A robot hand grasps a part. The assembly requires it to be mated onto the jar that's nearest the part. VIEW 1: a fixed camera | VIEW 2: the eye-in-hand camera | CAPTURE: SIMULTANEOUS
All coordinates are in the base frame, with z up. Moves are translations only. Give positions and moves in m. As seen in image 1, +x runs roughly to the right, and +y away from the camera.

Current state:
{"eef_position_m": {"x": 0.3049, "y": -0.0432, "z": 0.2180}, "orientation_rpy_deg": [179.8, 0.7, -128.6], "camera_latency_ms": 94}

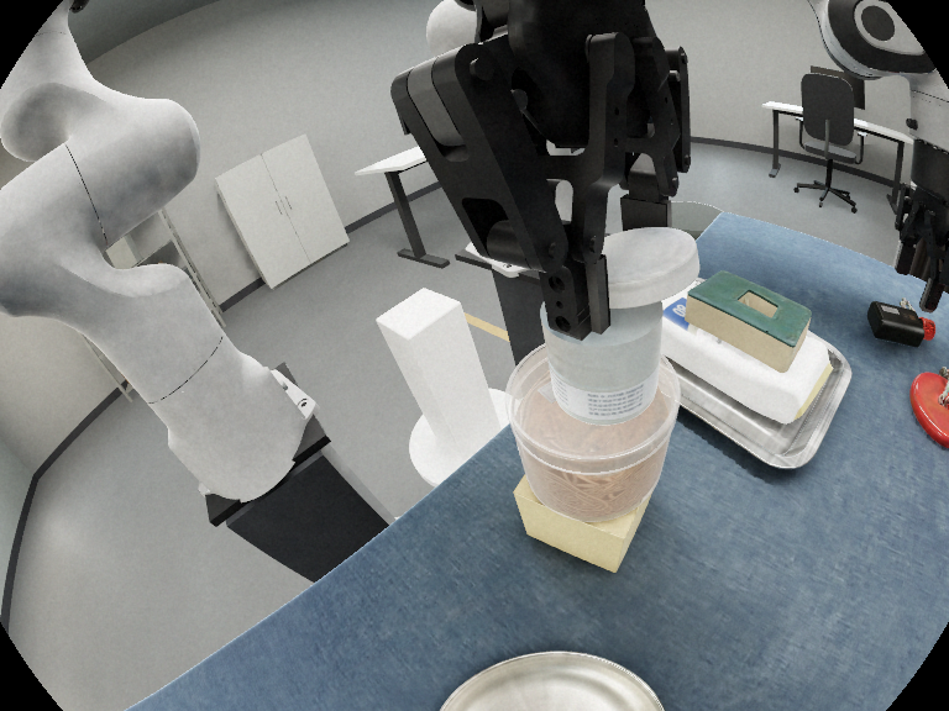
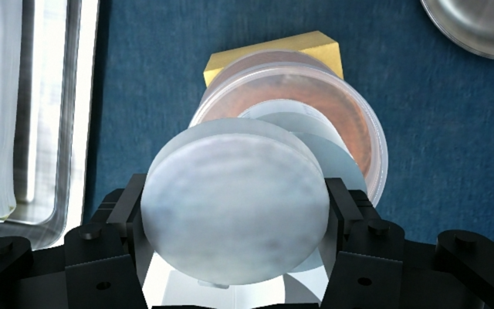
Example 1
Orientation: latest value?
[179.8, 0.7, -128.6]
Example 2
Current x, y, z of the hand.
{"x": 0.3049, "y": -0.0432, "z": 0.2180}
